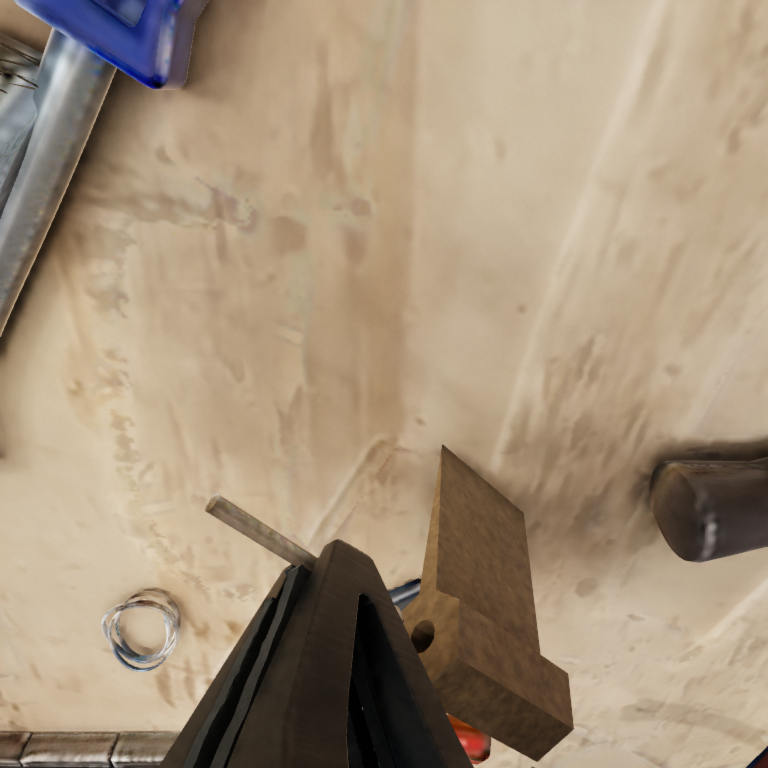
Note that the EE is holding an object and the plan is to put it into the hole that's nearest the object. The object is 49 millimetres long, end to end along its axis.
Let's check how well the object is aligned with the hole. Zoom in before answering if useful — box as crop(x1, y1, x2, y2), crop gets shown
crop(350, 560, 510, 720)
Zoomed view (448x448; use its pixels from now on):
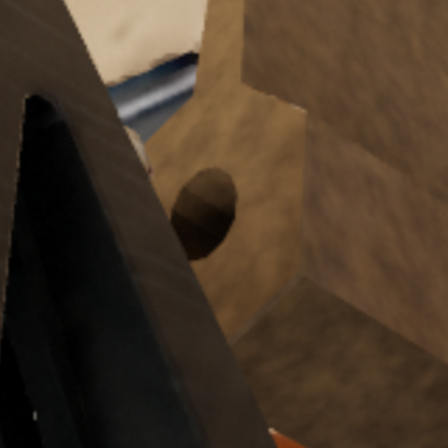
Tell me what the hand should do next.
Swing the object's tail end 6 degrees farther from the camera, pivoting on its leading end. Move the object 9 mm farther from the camera. Then push it straight in.
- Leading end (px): (147, 175)
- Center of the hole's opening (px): (202, 213)
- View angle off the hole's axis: 49 degrees
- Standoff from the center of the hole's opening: 14 mm
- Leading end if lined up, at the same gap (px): (81, 138)
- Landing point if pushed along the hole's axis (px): (274, 253)
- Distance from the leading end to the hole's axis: 9 mm
